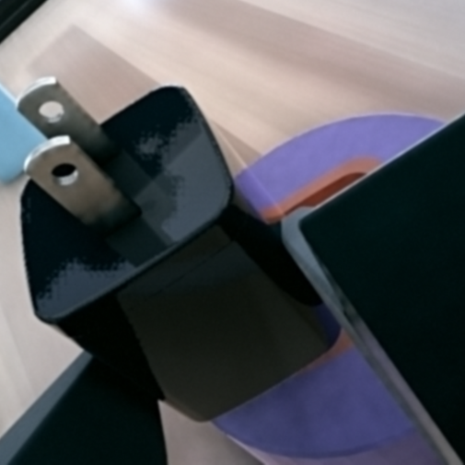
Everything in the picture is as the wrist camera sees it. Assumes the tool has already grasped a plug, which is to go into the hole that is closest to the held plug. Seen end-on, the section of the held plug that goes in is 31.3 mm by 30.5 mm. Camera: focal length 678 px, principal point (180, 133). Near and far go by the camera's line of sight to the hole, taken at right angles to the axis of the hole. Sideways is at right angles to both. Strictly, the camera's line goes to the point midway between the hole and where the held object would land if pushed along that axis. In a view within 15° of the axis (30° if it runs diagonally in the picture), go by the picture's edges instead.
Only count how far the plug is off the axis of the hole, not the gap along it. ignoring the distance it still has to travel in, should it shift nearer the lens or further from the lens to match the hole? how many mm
further from the lens, 11.7 mm
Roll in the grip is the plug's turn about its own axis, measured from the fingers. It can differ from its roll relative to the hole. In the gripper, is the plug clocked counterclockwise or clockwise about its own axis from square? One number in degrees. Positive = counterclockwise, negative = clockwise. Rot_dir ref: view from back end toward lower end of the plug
0
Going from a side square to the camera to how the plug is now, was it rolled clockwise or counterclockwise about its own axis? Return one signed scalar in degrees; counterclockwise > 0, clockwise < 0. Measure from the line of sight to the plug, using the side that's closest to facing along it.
-20
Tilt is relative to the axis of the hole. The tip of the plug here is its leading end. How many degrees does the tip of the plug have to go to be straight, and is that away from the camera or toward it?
6°, toward the camera
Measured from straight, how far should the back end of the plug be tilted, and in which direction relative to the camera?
6°, away from the camera
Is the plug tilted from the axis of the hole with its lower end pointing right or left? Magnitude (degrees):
0°
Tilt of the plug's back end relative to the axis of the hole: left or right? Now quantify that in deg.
0°
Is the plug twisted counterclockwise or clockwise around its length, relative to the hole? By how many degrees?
1° counterclockwise
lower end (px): (239, 312)
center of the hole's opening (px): (325, 257)
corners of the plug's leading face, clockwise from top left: (144, 290), (283, 203), (360, 340), (187, 441)
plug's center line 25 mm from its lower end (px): (162, 239)
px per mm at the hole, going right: 5.0
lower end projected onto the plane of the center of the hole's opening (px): (288, 359)
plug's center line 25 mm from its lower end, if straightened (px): (155, 230)
